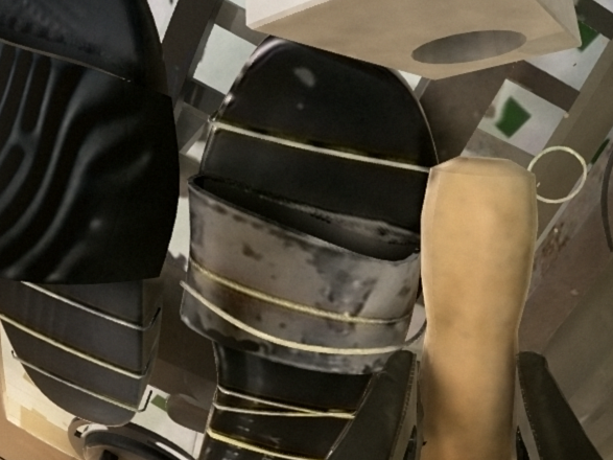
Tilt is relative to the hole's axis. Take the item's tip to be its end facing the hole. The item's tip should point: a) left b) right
a

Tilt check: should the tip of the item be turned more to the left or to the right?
left

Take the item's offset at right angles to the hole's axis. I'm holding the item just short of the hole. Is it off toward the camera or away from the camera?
It's off toward the camera.

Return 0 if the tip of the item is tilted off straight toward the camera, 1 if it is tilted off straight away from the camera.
0

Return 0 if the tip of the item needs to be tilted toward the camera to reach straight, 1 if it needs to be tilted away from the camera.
1
